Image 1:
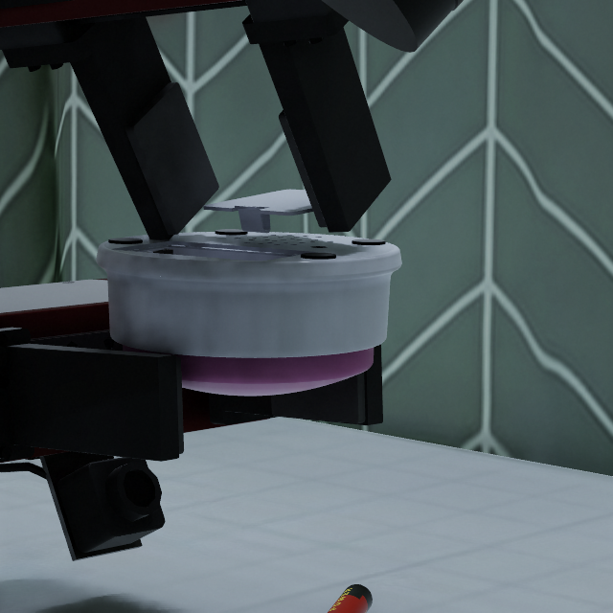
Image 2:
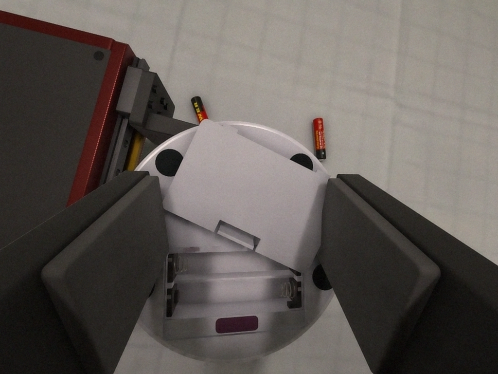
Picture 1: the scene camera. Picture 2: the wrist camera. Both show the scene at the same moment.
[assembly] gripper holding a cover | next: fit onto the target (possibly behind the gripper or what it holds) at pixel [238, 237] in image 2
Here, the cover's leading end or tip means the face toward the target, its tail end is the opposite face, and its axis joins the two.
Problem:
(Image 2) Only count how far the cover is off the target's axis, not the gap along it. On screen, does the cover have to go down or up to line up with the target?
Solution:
Down
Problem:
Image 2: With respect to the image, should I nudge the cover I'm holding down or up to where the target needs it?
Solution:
down
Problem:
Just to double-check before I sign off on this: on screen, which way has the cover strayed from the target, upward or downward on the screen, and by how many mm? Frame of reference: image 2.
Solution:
Upward, 3.7 mm
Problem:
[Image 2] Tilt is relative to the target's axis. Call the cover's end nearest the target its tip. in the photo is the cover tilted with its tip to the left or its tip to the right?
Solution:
right
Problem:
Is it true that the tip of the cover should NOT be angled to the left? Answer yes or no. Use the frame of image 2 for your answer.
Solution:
no
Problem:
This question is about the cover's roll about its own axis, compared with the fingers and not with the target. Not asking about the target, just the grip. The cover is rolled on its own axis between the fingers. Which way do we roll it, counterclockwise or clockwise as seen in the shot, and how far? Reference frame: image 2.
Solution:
Counterclockwise, 25.0°
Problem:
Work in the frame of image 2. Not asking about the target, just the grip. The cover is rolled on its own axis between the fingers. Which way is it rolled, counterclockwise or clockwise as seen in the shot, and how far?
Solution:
Clockwise, 25.0°
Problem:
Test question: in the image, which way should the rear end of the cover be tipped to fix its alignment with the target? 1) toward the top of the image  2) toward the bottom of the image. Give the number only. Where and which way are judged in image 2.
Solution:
1
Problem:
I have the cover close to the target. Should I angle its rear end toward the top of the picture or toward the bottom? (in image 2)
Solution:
Top
